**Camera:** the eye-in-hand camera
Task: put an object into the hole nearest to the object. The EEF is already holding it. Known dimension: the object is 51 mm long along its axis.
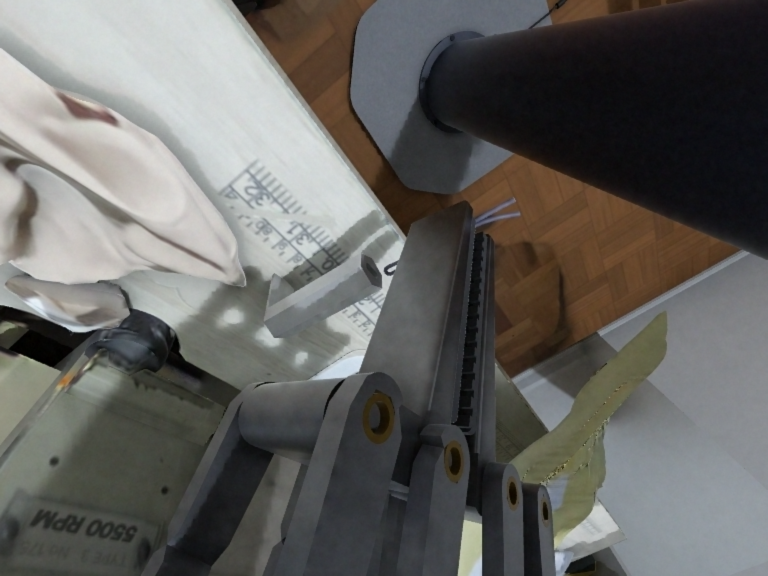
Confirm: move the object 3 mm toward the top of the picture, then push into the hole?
No. Swing the object's tail end 8° away from the viewer, pivoting on its leading end. Then make that move, and slide it straight in.
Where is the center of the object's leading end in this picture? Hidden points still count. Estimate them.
(384, 273)
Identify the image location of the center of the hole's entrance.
(371, 270)
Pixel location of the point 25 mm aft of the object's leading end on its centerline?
(441, 242)
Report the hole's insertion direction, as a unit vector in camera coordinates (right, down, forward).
[-0.82, 0.43, 0.37]
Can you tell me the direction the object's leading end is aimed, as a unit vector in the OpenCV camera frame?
[-0.78, 0.40, 0.49]
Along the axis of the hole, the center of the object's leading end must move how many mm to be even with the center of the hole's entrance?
4 mm
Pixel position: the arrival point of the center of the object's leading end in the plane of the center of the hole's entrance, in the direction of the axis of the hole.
(376, 277)
